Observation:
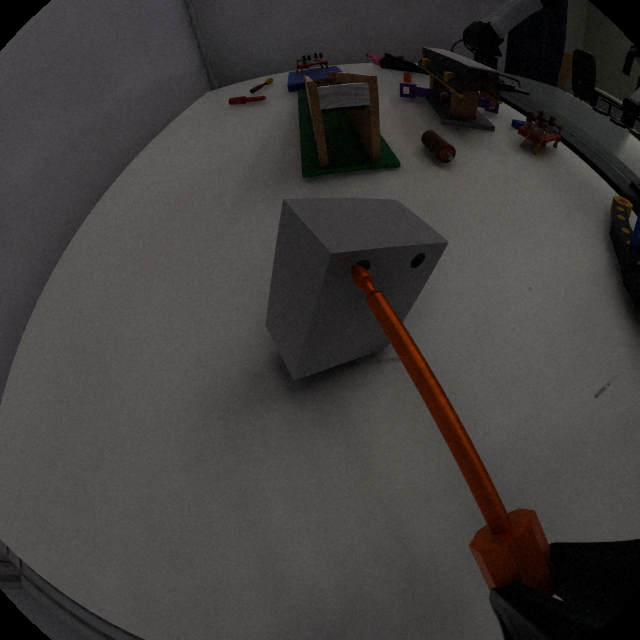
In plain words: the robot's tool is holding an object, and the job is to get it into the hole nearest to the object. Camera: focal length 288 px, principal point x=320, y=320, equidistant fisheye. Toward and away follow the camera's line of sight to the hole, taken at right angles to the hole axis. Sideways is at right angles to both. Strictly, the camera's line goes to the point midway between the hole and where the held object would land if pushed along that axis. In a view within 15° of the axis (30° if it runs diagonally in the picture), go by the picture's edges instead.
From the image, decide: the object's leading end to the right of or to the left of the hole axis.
left
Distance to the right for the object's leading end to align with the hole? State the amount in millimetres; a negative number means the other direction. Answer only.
+0.8
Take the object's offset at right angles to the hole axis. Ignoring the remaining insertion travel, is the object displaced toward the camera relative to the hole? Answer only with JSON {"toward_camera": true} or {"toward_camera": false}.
{"toward_camera": true}
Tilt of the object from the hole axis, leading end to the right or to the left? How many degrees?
right, 6.4 degrees
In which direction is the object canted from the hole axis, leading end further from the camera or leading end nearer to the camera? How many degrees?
nearer, 1.3 degrees
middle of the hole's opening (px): x=360, y=269
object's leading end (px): x=354, y=266
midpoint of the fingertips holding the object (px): x=518, y=555
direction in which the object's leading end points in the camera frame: [-0.39, -0.79, 0.48]
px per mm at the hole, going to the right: 3.4
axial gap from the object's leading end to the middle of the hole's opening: 1.3 mm
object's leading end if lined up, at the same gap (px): x=363, y=271
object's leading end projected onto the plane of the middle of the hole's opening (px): x=351, y=263
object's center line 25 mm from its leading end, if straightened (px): x=411, y=333
